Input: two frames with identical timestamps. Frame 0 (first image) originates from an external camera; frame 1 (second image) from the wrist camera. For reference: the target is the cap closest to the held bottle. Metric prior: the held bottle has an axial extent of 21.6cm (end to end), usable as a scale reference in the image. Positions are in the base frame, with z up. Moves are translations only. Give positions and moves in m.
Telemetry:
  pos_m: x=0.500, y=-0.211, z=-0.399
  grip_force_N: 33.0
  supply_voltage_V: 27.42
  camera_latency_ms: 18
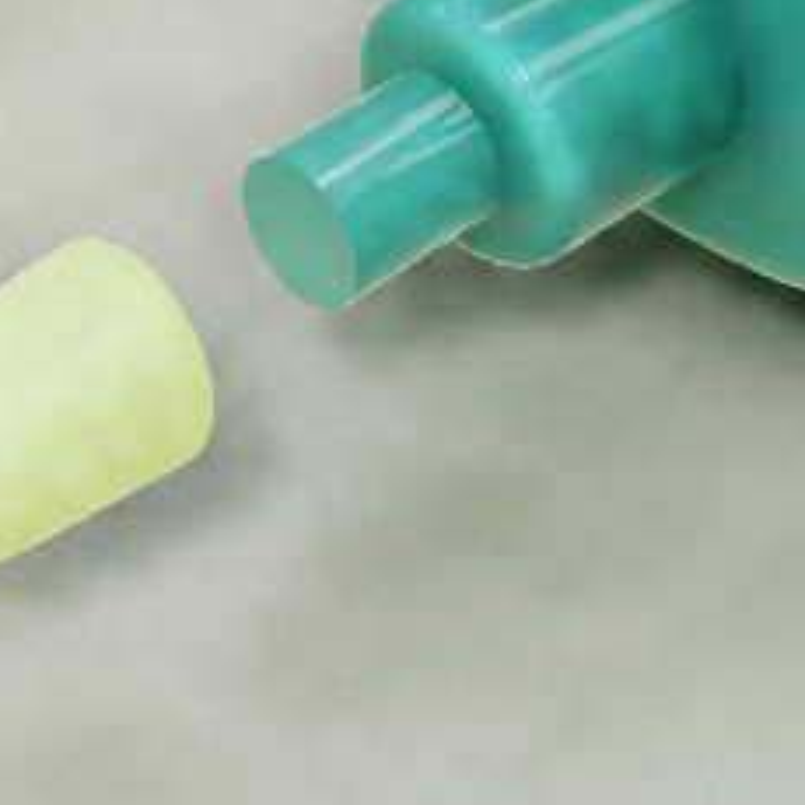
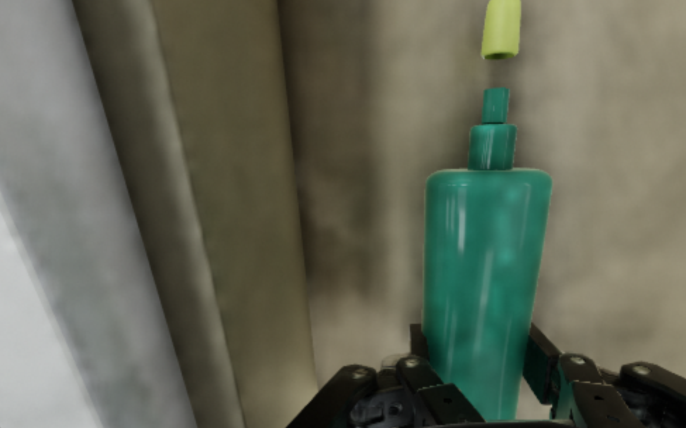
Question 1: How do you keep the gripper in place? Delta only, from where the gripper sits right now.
x=0.000, y=0.000, z=0.000
